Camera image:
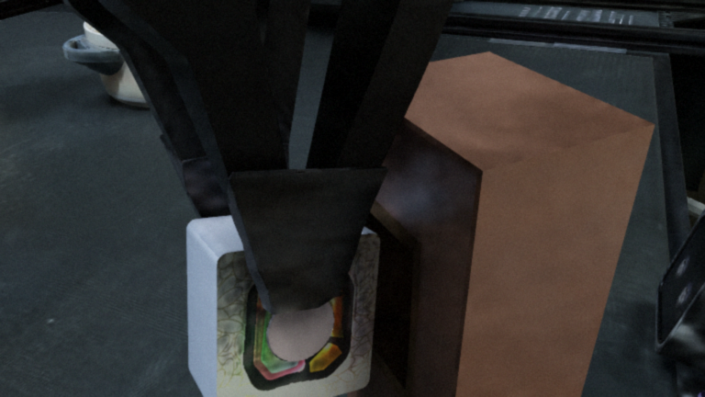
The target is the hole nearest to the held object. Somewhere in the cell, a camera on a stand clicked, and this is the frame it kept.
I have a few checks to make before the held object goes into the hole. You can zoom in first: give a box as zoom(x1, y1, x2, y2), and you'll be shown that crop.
zoom(150, 17, 530, 397)
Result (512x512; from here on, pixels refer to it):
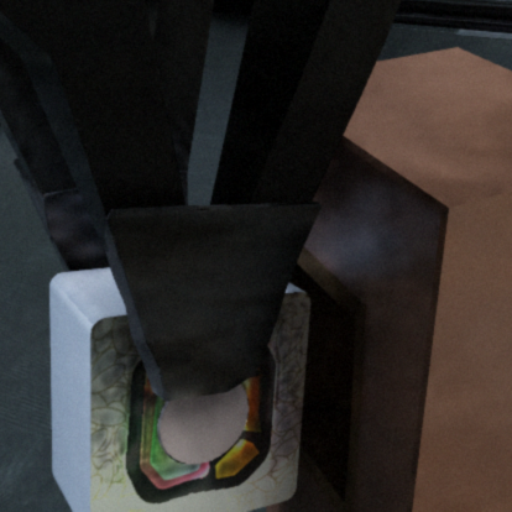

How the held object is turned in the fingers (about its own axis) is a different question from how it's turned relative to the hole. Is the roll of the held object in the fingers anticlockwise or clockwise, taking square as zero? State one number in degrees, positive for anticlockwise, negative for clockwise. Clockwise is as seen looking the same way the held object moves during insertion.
-3

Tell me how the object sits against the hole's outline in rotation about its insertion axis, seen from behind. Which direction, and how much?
Counterclockwise, 11 degrees

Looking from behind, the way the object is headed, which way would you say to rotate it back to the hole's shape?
Clockwise.

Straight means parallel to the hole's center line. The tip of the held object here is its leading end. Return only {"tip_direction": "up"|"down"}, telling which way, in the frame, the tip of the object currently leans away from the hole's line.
{"tip_direction": "down"}

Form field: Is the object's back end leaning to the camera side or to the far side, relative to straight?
The back end leans 8° to the camera side.

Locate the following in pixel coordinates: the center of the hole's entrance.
[314, 377]

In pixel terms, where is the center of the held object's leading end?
[272, 372]

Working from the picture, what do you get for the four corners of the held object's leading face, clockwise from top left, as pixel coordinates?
[249, 253], [312, 290], [295, 497], [239, 440]

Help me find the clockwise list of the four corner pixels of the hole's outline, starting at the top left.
[283, 249], [356, 322], [345, 504], [282, 420]

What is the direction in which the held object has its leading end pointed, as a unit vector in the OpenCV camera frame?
[0.87, -0.09, 0.49]

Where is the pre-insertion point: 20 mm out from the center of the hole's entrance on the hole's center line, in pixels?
[213, 412]

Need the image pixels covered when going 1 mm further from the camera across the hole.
2.2

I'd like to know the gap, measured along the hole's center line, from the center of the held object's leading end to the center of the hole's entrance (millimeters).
6.8 mm

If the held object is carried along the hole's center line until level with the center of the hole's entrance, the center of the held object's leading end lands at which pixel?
[305, 361]

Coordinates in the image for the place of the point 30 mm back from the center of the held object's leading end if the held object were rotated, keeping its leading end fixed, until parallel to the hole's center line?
[111, 426]
